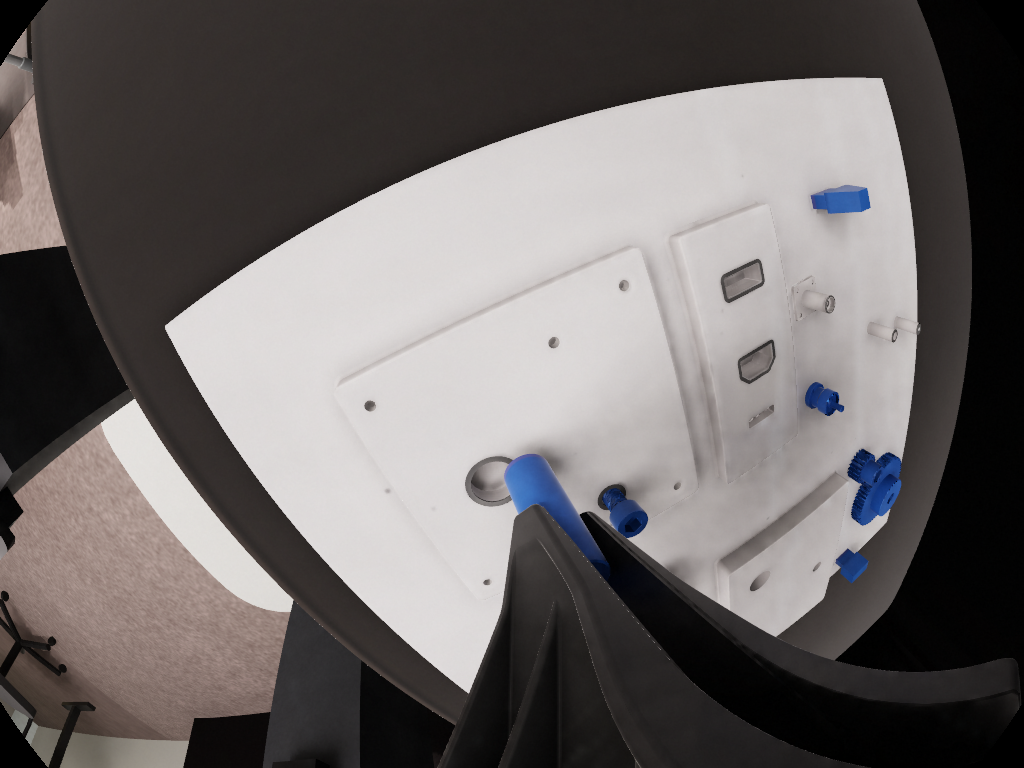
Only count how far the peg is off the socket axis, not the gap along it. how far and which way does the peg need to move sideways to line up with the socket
11.3 mm left
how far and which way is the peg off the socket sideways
11.3 mm right
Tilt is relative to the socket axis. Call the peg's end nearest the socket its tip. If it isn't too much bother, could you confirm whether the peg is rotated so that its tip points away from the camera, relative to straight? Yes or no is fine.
No
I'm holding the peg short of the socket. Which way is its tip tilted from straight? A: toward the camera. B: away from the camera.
A
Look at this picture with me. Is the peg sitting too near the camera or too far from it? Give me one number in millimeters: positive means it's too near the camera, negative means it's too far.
+3.7 mm
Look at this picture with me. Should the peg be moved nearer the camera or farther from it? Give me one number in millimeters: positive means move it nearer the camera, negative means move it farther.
-3.7 mm
